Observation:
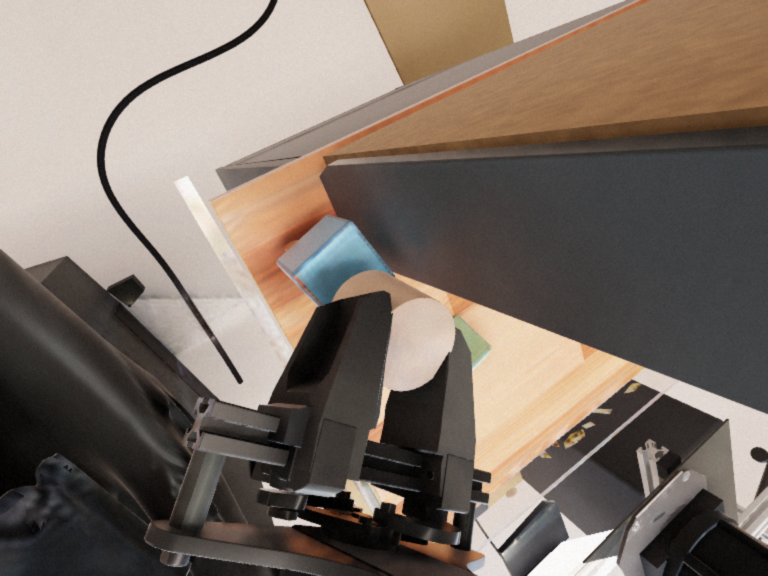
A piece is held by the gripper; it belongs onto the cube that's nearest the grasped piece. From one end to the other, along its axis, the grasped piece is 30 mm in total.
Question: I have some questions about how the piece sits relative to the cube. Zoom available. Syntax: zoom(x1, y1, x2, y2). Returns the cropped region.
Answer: zoom(230, 200, 490, 460)
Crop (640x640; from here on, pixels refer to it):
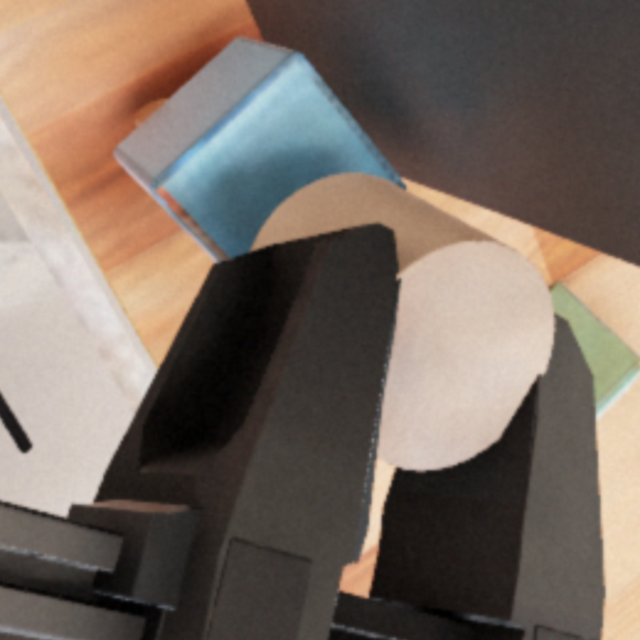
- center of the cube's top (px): (288, 189)
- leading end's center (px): (339, 273)
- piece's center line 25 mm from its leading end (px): (434, 343)
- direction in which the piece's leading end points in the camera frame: [-0.49, -0.30, 0.82]
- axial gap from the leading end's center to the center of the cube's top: 16.7 mm
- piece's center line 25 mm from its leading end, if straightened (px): (421, 331)
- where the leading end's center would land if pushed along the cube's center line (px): (296, 242)

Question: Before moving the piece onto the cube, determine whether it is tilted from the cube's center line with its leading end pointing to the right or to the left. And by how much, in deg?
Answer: left, 4 degrees

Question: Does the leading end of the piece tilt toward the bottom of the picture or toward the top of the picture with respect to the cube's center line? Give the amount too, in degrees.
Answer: up, 4 degrees

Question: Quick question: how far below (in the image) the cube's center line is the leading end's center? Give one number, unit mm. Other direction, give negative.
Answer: 8.6

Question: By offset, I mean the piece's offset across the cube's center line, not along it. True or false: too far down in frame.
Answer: True
